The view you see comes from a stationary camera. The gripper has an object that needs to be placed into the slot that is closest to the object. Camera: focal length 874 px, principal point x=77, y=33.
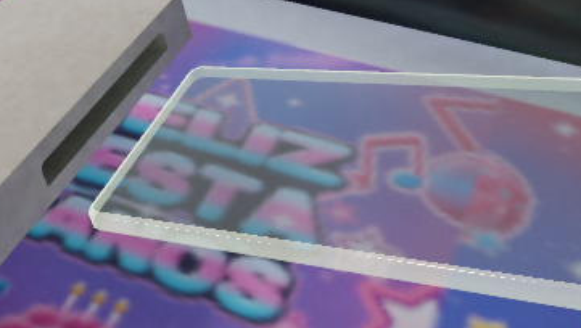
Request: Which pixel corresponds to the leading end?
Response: x=144, y=138
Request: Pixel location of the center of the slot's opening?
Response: x=110, y=101
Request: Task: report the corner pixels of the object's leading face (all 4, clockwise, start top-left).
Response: x=191, y=64, x=195, y=77, x=87, y=227, x=81, y=213
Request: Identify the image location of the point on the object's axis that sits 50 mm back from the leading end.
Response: x=532, y=173
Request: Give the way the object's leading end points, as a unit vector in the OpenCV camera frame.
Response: [-0.81, -0.01, 0.59]
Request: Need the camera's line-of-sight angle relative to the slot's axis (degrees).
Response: 55.4°
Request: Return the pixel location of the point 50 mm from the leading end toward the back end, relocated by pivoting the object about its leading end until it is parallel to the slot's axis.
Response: x=530, y=172
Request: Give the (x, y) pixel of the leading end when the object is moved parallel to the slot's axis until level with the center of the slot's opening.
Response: x=108, y=135
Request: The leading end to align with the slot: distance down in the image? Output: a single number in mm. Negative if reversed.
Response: -5.0
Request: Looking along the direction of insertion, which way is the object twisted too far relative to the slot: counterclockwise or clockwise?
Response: counterclockwise
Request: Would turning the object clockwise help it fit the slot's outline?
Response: Yes.
